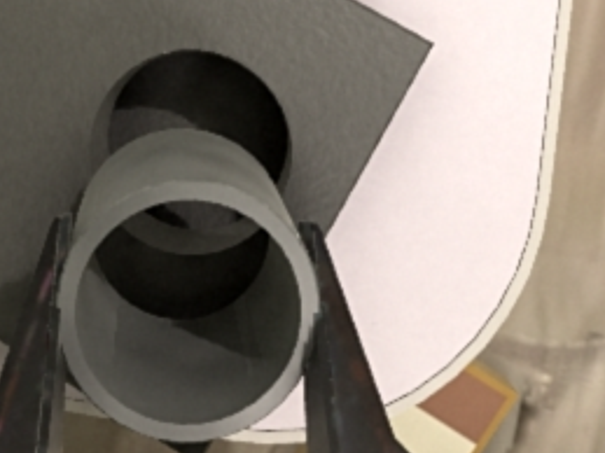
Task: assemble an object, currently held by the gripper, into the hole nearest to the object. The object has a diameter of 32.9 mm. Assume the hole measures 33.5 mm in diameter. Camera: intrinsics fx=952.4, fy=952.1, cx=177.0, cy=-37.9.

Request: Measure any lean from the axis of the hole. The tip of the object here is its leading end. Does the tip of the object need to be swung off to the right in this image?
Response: Yes.
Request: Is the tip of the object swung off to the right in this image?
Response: No.
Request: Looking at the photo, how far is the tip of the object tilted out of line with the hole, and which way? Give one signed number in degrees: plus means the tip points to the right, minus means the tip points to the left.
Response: -6°
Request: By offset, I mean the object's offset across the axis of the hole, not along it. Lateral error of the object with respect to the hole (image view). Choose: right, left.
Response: Left
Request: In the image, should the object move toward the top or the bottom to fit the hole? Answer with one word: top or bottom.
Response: top
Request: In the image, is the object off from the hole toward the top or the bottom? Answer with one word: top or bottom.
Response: bottom
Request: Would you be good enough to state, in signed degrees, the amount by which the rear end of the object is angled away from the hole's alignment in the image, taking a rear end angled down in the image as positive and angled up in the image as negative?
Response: +5°
